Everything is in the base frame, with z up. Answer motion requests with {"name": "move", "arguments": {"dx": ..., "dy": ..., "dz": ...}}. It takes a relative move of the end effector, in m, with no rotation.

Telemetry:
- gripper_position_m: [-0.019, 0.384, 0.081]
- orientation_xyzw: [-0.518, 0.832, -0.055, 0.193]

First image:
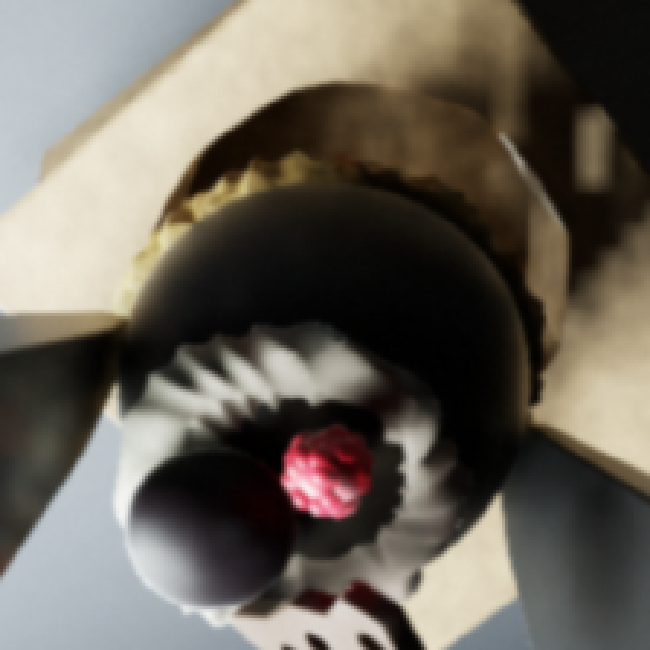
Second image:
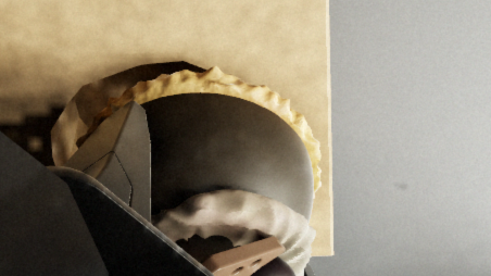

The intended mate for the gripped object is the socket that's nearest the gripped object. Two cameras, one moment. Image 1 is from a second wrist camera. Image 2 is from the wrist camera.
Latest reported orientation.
[-0.518, 0.832, -0.055, 0.193]
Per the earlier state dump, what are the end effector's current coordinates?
[-0.019, 0.384, 0.081]
